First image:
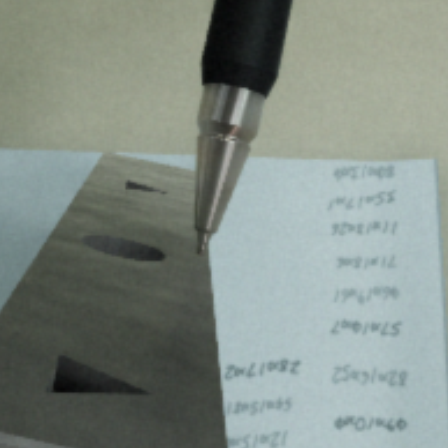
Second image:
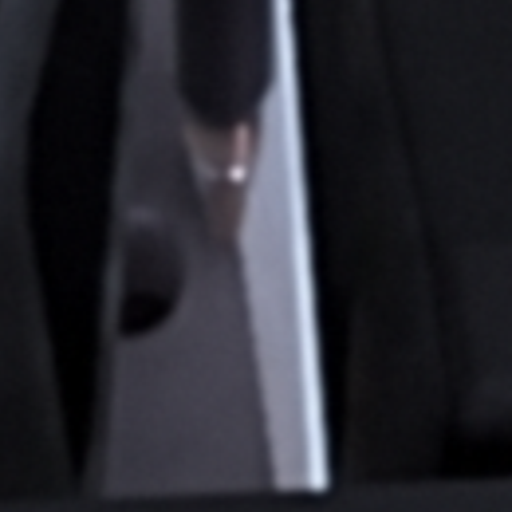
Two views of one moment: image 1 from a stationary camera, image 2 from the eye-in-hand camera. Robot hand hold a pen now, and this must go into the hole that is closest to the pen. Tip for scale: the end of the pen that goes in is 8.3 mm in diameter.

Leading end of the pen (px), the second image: (227, 253)
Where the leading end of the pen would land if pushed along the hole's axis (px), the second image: (227, 259)
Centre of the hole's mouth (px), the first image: (123, 247)
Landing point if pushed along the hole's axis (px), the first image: (197, 265)

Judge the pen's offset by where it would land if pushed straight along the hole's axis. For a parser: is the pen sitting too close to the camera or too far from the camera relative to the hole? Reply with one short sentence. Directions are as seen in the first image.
It is too close to the camera.
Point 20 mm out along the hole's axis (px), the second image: (128, 171)
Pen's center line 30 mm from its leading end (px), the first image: (246, 35)
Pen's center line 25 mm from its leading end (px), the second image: (224, 67)
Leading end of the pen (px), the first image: (200, 255)
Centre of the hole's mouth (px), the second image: (133, 270)
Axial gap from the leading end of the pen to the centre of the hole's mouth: 1 mm

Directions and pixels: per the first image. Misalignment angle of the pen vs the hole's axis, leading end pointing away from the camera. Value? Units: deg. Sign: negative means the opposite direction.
-13

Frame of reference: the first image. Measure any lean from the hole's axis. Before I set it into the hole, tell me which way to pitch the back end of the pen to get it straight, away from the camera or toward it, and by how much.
Toward the camera by 13°
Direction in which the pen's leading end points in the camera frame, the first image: [-0.22, 0.95, -0.23]
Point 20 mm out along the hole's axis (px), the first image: (154, 98)
